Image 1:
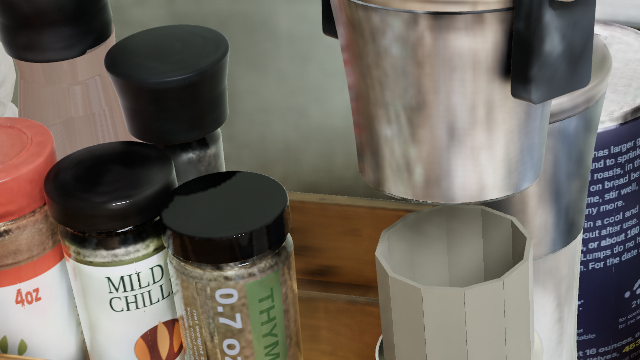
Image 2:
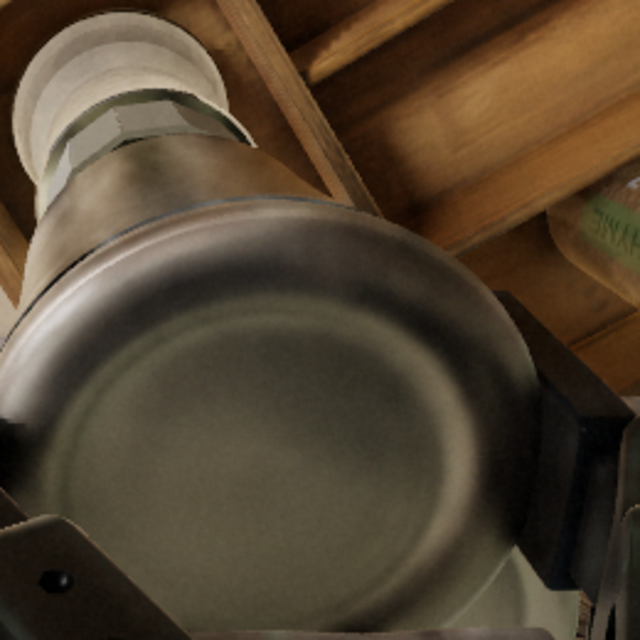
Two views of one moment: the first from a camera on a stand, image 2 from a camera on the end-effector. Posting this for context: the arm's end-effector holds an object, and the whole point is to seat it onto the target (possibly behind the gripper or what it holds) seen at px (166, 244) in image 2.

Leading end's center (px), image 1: [450, 167]
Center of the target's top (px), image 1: [453, 245]
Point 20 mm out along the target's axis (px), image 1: [450, 182]
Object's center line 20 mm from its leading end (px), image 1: [450, 96]
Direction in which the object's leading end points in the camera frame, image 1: [0.03, 0.92, 0.40]
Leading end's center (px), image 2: [177, 279]
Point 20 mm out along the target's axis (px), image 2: [177, 272]
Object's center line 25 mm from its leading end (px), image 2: [204, 347]
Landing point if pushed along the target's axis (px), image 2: [164, 243]
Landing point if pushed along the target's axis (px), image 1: [454, 246]

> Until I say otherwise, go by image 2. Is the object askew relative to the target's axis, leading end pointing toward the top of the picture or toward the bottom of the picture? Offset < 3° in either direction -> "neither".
Up

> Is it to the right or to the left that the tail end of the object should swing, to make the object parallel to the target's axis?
Left

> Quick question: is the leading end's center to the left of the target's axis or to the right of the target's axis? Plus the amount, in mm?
0 mm

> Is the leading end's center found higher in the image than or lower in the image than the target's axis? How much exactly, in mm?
0 mm

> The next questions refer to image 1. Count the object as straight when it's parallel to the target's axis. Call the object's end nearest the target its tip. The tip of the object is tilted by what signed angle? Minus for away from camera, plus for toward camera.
+7°

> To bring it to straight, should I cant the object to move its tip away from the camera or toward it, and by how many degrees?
Tip away from the camera, 7°
